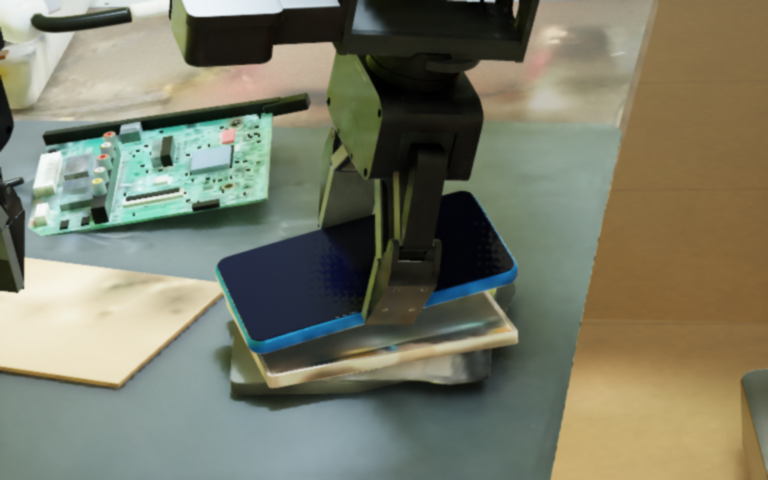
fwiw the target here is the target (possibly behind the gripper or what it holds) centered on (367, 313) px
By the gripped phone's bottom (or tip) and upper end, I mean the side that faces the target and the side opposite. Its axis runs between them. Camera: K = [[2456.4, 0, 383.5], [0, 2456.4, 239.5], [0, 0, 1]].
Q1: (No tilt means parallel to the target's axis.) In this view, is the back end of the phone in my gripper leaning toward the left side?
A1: Yes

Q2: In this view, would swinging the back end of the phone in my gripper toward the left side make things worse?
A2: Yes

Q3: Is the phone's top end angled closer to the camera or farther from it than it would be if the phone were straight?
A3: It's angled closer to the camera.
